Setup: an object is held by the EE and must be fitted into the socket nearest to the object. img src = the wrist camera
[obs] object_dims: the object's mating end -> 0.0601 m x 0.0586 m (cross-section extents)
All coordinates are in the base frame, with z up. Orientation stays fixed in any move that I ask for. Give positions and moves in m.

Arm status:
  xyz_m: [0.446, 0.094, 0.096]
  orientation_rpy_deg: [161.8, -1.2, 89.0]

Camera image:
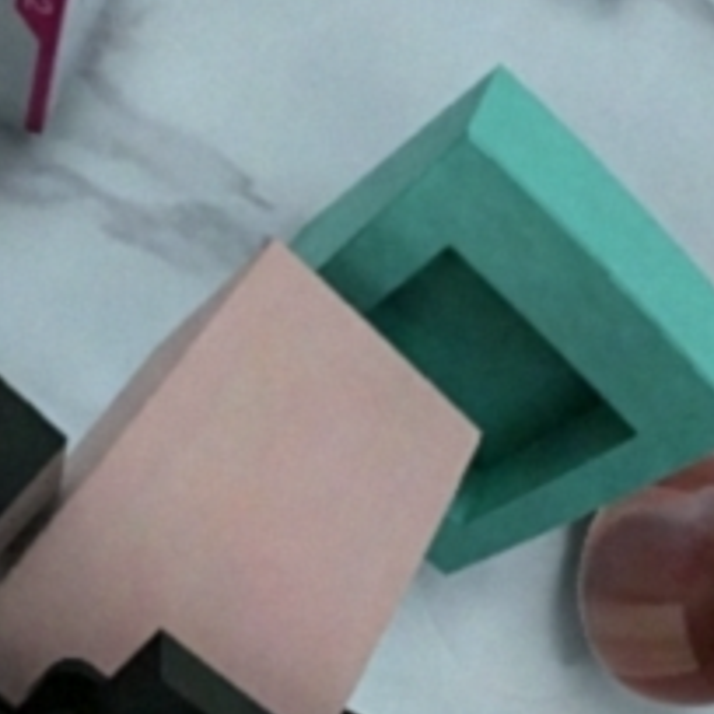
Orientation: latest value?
[161.8, -1.2, 89.0]
